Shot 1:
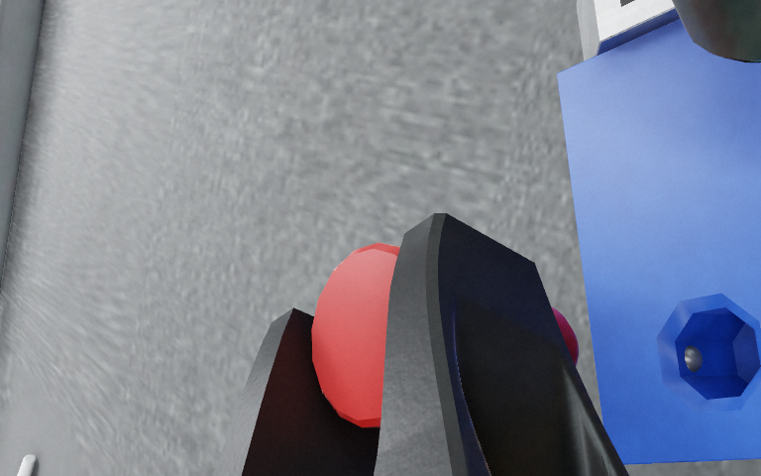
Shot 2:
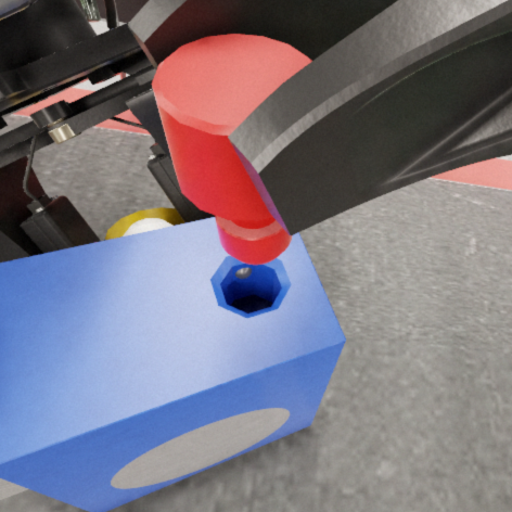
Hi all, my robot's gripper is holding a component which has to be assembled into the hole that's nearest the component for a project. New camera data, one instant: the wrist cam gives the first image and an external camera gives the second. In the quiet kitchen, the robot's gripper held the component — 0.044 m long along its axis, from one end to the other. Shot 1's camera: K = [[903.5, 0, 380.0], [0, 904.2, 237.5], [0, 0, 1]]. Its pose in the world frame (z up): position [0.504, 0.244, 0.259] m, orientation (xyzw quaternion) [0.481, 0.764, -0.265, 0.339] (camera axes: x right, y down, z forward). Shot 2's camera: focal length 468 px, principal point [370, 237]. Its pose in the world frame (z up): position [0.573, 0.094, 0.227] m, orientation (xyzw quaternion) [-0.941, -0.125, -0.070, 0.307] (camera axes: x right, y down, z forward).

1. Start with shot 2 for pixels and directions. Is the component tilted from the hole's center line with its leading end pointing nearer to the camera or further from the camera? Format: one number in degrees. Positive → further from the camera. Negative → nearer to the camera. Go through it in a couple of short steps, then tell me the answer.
Leading end at [257, 243]
30 mm back along its center line: [247, 144]
If it were straight, that would be at [259, 151]
The difference has a component of 6.9 px further from the camera
At about 4.03 px/mm, that's 6.9 / 4.03 = 1.7 mm
Its rear end leans asin(1.7 / 30) = 3° that way, so its leading end points nearer to the camera
So: -3
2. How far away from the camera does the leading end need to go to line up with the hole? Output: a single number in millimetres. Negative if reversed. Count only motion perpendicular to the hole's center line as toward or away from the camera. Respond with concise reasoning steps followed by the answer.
Shot 2: leading end at [257, 243], hole at [251, 282]
Shot 1: leading end at [550, 351], hole at [709, 353]
Let g be the gap along the axis, d the offset away from shot 2's camera, and s the offset to the right in shot 2
s ≈ 1.4 mm
In shot 2 it looks 8.9 mm out along the axis: 0.48 g + 0.88 d - 0.01 s = 8.9
In shot 1 it looks 26.3 mm out along the axis: 0.51 g - 0.84 d + 0.16 s = 26.3
Solving: g = 35.7 mm, d = -9.4 mm
So: 9.4
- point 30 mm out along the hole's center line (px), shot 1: [614, 353]
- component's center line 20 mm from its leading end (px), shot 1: [475, 344]
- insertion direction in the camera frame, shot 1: [0.77, 0.08, 0.63]
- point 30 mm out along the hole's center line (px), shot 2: [251, 224]
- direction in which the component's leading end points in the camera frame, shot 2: [-0.13, 0.61, 0.78]
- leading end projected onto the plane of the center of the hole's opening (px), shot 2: [255, 310]
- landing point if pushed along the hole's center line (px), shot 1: [666, 351]
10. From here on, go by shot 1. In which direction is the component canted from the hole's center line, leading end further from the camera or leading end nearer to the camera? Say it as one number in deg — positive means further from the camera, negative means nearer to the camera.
4
